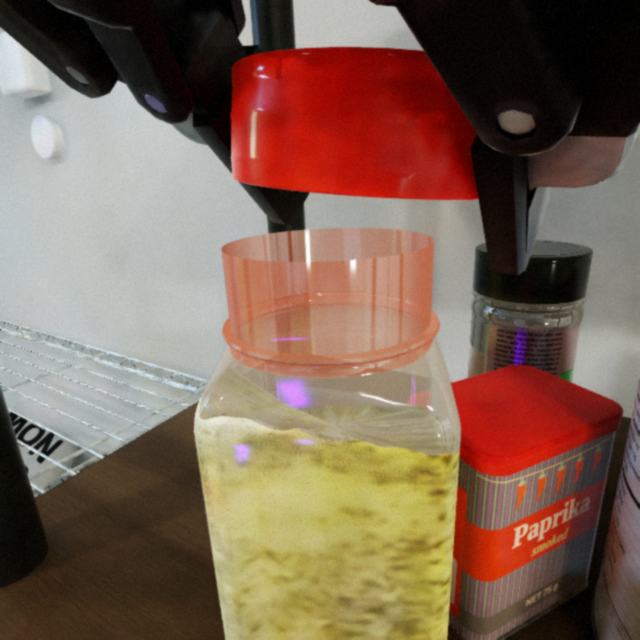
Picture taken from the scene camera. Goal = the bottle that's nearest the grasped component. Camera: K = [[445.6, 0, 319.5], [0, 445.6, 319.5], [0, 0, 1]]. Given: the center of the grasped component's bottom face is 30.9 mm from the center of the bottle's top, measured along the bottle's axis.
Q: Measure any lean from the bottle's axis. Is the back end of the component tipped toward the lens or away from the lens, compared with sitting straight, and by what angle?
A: Toward the lens, 2°

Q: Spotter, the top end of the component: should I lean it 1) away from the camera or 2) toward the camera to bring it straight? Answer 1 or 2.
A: 1

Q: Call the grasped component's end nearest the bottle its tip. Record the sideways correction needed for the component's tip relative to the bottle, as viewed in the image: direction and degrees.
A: Right, 6°

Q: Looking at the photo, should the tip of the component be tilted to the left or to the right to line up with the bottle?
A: To the right.

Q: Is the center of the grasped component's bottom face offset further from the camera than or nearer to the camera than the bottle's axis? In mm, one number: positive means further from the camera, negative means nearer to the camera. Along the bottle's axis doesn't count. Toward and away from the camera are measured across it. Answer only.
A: -5.7

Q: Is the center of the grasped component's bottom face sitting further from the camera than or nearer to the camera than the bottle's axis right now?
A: Nearer

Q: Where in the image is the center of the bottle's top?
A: (329, 316)

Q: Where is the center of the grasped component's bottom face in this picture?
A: (365, 184)

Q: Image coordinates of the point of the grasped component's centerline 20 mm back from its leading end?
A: (375, 76)

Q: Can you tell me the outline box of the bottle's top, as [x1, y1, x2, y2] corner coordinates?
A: [221, 289, 440, 359]

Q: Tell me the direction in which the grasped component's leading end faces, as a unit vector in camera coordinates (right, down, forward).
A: [-0.05, 0.93, 0.36]

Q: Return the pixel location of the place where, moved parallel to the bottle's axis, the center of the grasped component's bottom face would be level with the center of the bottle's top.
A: (367, 323)
